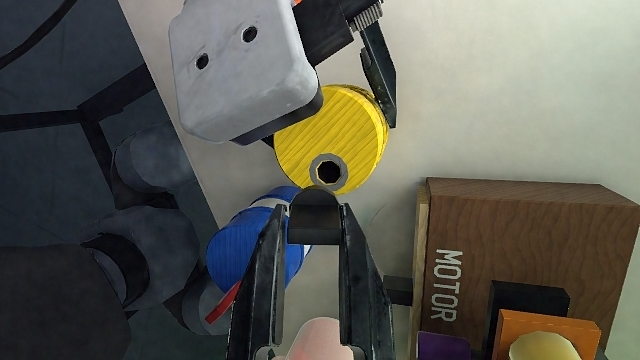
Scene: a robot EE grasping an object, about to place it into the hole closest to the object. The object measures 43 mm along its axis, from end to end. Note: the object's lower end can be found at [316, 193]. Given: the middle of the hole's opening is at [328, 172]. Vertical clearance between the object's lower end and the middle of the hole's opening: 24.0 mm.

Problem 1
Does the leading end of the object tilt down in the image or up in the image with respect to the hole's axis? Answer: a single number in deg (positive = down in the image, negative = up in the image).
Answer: -3
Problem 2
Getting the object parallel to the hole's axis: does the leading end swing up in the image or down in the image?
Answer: Down
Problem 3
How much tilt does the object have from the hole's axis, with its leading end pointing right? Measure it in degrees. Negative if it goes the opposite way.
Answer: -14
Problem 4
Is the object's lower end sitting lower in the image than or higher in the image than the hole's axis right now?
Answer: Lower
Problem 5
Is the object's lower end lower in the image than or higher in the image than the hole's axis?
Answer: Lower
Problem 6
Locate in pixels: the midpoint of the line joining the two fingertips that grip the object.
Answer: [314, 202]
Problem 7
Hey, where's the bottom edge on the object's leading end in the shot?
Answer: [316, 202]
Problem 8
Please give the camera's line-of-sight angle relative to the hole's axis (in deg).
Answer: 20°
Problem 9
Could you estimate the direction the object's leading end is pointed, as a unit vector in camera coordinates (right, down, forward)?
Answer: [0.01, -0.33, 0.94]
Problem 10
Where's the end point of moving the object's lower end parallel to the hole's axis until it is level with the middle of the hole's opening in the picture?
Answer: [327, 179]
